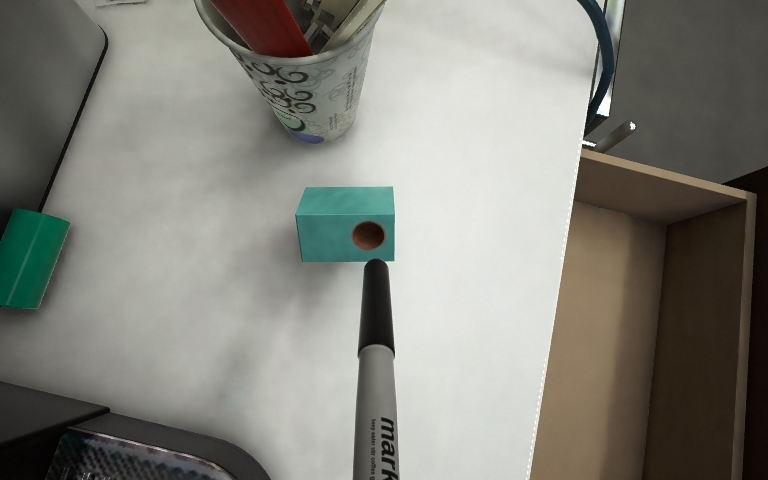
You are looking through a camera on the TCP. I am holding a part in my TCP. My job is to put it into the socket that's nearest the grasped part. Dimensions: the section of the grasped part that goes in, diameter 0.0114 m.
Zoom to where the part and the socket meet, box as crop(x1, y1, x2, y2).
crop(330, 200, 470, 340)
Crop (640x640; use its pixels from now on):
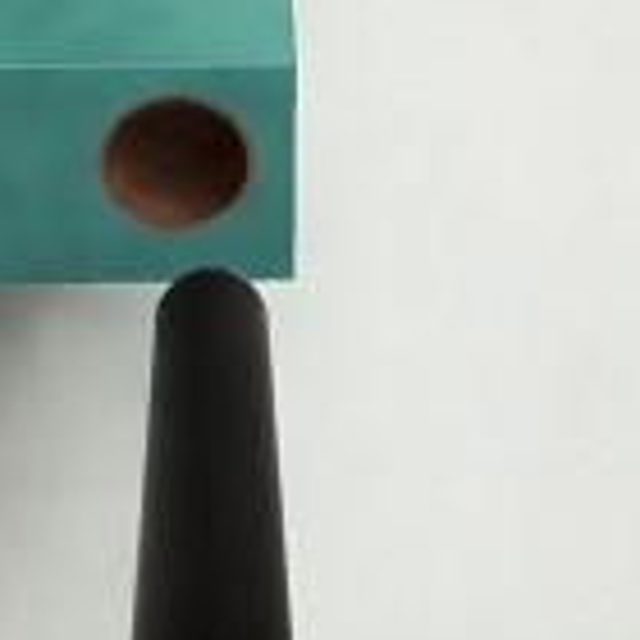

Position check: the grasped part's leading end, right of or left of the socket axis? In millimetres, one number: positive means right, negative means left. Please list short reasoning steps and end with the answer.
Leading end at [211, 300], socket at [176, 163]
Gap along the axis ≈ 28.3 mm
Pushed straight in, it lands at [214, 151]
Its miss has a component of 37.0 px right
Scale that way ≈ 8.99 px/mm
Offset = 37.0 / 8.99 = 4.1 mm
Final answer: 4.1

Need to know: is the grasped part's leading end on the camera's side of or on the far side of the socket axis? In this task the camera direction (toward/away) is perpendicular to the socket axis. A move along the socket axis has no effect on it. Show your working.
Leading end at [211, 300], socket at [176, 163]
Gap along the axis ≈ 28.3 mm
Pushed straight in, it lands at [214, 151]
Its miss has a component of 13.7 px towards the camera
Scale that way ≈ 7.68 px/mm
Offset = 13.7 / 7.68 = 1.8 mm
Final answer: camera's side

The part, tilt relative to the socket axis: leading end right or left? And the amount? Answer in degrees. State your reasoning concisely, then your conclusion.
Leading end at [211, 300]
30 mm back along its center line: [212, 510]
If it were straight, that would be at [208, 511]
The difference has a component of 3.7 px right
At about 11.99 px/mm, that's 3.7 / 11.99 = 0.3 mm
Its rear end leans asin(0.3 / 30) = 1° that way, so its leading end points left
Final answer: 1 degree left

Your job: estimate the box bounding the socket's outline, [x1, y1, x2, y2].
[105, 101, 247, 223]

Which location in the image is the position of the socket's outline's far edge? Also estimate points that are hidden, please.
[175, 223]

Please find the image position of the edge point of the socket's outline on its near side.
[178, 101]

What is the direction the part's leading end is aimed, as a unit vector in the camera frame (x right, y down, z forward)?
[-0.02, -0.53, 0.85]
